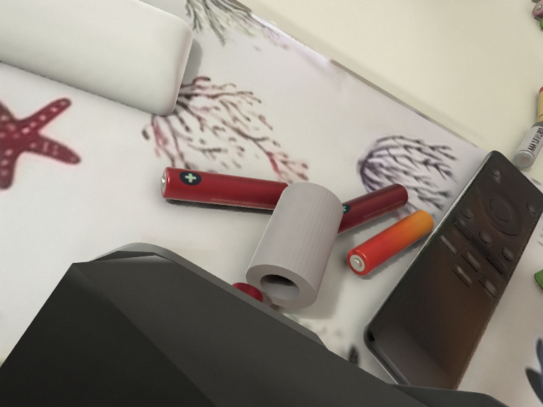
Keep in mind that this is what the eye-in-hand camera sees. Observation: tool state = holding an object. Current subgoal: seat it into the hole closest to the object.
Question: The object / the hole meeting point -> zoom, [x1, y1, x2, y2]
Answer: [190, 200, 330, 340]
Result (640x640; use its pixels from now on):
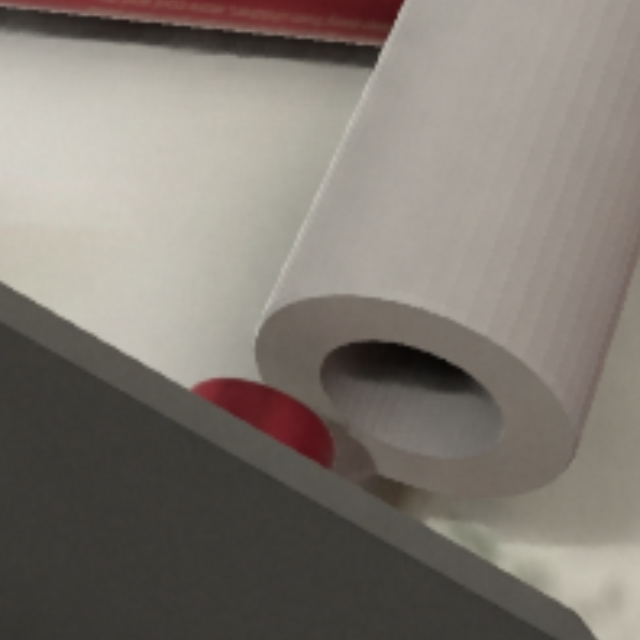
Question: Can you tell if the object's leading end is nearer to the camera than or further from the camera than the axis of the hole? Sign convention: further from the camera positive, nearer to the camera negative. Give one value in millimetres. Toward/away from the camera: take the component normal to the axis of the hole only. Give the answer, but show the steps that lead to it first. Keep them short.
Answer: Leading end at [268, 406], hole at [411, 400]
Gap along the axis ≈ 2.1 mm
Pushed straight in, it lands at [281, 377]
Its miss has a component of 29.3 px further from the camera
Scale that way ≈ 8.26 px/mm
Offset = 29.3 / 8.26 = 3.5 mm
Answer: 3.5
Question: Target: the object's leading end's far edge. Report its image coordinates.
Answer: [256, 442]
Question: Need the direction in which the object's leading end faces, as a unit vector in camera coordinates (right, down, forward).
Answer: [0.32, -0.71, 0.62]
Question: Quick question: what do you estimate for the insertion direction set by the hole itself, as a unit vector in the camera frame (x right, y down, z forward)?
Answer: [0.33, -0.70, 0.63]
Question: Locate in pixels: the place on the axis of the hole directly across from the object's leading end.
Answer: [399, 430]
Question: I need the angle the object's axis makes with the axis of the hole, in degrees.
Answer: 1°
